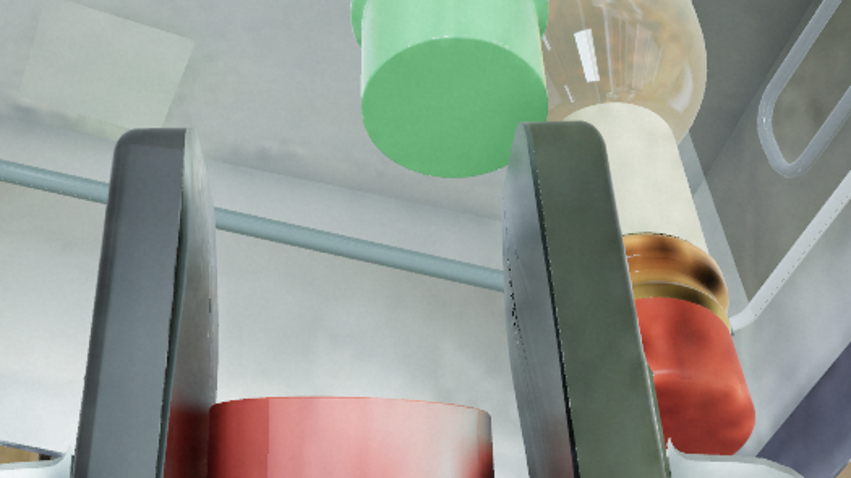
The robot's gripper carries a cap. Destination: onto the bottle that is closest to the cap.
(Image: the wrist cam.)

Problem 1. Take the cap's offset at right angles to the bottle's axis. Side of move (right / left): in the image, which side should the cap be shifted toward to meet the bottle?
Right
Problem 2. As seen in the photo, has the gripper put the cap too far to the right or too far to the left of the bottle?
It has put it too far to the left.
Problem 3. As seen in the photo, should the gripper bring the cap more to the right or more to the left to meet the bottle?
It should bring it more to the right.
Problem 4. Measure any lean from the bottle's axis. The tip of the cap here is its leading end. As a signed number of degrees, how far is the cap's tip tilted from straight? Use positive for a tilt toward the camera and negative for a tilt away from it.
+29°
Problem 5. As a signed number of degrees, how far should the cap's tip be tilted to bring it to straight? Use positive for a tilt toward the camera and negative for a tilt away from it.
-29°
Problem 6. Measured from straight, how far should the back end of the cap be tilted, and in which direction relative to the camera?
29°, toward the camera
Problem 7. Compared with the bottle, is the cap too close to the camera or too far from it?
Too far
